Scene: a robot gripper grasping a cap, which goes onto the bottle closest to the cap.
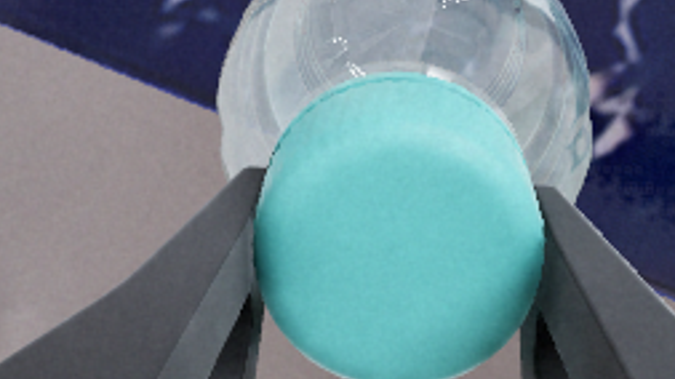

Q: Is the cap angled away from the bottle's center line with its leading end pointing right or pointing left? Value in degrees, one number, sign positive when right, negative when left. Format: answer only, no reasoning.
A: -2.3

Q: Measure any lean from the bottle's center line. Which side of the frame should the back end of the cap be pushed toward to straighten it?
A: Left

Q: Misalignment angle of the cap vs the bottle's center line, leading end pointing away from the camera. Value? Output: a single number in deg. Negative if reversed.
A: -6.4

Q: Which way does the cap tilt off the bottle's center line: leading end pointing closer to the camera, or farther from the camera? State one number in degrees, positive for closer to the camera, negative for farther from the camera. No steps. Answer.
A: +6.4

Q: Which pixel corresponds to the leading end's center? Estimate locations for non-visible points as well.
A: (397, 198)

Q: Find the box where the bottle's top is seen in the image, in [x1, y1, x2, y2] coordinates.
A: [265, 61, 531, 321]

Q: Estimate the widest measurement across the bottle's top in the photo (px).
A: 268

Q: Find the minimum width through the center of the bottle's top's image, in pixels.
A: 256

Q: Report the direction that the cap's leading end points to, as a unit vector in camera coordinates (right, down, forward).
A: [0.02, -0.20, 0.98]

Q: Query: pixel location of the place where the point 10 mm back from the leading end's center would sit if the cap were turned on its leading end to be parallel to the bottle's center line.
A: (394, 225)
